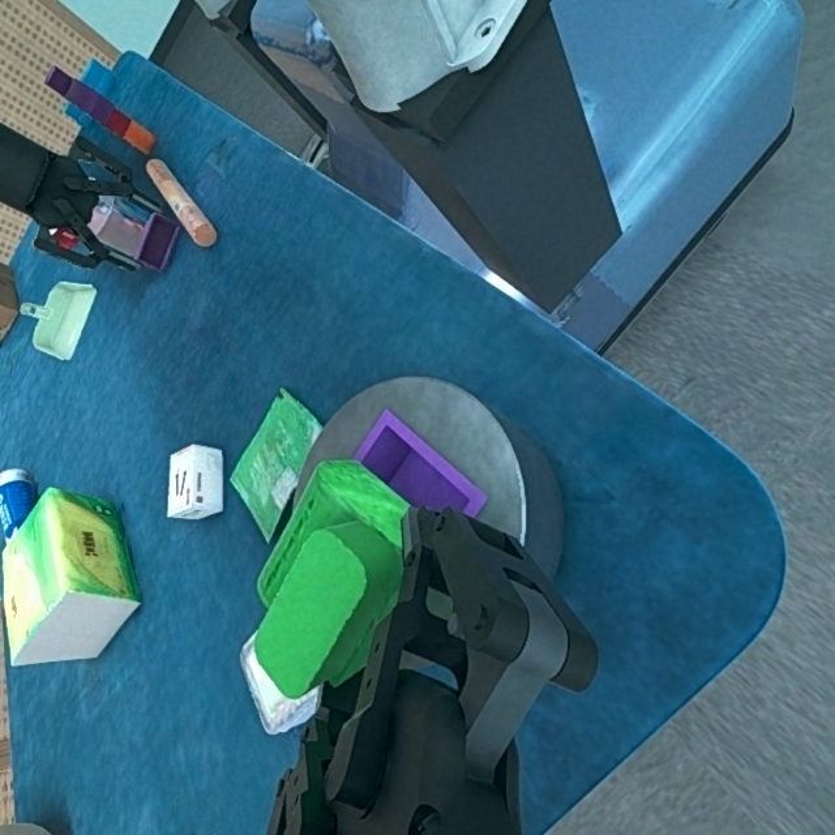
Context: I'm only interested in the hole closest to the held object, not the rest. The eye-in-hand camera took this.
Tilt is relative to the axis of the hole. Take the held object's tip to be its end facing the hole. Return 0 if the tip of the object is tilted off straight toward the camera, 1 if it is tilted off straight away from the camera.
1

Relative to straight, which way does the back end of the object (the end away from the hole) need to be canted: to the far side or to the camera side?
Far side

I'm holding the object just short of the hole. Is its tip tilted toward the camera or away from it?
Away from the camera.

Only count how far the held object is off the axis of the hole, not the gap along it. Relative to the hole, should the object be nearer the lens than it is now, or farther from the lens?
Farther

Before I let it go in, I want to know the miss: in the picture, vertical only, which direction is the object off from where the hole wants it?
Down

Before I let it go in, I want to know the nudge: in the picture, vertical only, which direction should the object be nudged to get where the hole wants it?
Up

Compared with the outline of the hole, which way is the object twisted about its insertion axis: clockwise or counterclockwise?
It's twisted counterclockwise.

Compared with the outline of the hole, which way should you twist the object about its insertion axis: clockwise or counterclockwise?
Twist it clockwise.

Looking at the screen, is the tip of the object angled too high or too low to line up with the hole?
Too high
